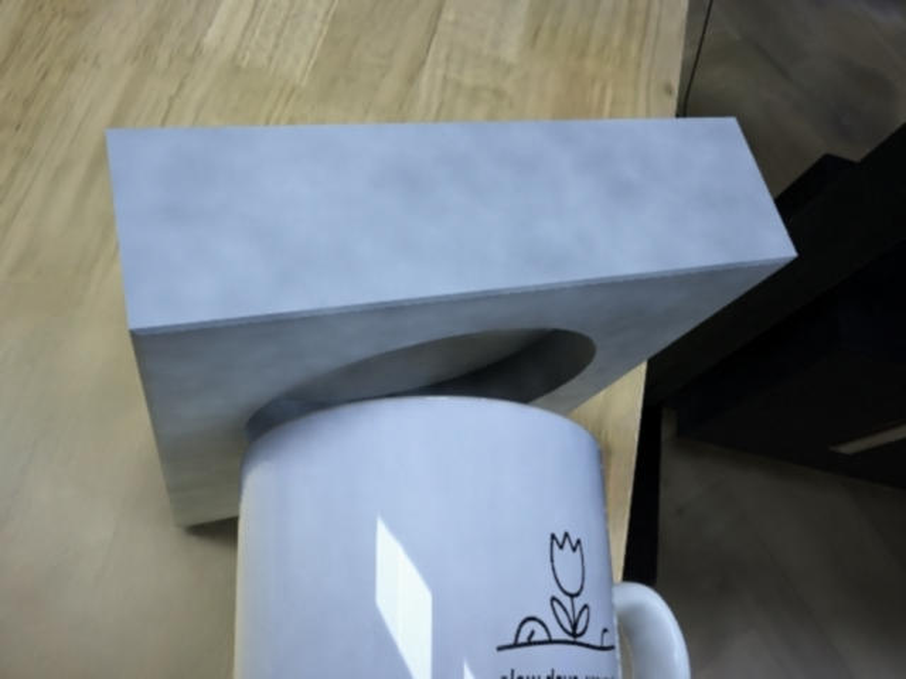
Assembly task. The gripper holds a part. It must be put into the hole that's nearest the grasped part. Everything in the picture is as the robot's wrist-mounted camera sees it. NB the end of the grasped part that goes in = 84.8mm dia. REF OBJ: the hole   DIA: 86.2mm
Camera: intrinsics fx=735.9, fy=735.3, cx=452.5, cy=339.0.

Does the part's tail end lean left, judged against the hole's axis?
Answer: yes
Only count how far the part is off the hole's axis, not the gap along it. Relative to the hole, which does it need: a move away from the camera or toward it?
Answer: toward
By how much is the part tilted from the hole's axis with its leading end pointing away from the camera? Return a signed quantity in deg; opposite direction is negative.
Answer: 10.3
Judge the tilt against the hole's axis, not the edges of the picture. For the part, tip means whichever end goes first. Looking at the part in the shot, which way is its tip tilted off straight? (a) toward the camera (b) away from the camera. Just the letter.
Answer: b
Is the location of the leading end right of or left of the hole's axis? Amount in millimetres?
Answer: 4 mm left
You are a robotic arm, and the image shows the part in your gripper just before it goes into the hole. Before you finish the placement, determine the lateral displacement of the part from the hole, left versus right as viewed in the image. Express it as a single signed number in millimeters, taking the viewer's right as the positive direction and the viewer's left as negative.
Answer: -4 mm
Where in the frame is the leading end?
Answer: (423, 466)
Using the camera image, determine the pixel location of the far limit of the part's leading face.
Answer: (431, 515)
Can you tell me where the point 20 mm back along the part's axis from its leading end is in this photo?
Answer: (425, 550)
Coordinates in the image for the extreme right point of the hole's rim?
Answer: (594, 357)
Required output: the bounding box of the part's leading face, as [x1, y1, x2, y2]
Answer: [241, 393, 598, 515]
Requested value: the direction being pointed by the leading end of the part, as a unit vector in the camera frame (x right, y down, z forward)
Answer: [-0.05, -0.87, 0.49]
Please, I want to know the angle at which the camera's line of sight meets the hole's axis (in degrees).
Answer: 75.5
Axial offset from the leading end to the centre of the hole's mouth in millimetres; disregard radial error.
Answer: 15 mm
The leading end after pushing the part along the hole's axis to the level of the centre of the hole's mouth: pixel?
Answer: (409, 408)
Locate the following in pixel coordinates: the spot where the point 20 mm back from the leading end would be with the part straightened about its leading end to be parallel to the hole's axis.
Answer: (443, 549)
